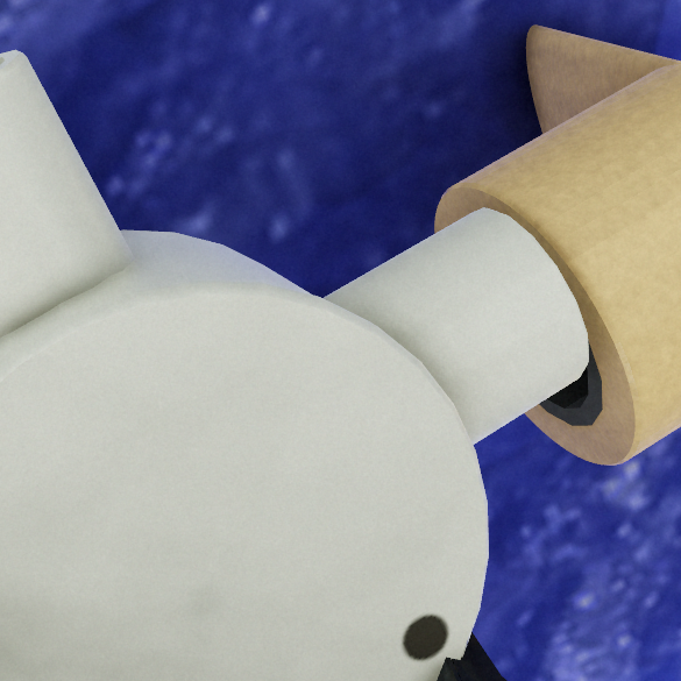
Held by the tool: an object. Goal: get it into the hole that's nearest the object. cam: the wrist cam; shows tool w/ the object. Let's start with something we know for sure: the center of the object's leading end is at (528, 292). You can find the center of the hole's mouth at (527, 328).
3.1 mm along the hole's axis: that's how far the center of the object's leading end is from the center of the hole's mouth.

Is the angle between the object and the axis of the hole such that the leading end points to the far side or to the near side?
Near side
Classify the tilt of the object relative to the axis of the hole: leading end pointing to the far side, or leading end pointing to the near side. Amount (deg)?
Near side, 1.7 degrees
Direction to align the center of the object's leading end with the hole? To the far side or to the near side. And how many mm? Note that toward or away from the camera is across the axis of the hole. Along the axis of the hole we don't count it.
Far side, 14.2 mm
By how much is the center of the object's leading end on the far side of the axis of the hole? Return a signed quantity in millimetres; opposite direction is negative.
-14.2
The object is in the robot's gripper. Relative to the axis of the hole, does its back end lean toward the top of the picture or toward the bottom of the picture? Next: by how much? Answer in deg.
Down, 0.1 degrees
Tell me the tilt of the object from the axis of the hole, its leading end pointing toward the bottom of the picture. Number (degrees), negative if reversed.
-0.1
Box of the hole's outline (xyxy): [470, 245, 588, 408]
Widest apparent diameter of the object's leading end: 194 px
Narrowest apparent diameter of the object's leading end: 73 px
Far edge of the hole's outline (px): (497, 344)
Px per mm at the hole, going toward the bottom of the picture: 7.3
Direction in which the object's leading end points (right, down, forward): [0.85, -0.50, 0.14]
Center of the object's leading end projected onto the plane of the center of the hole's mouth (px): (548, 280)
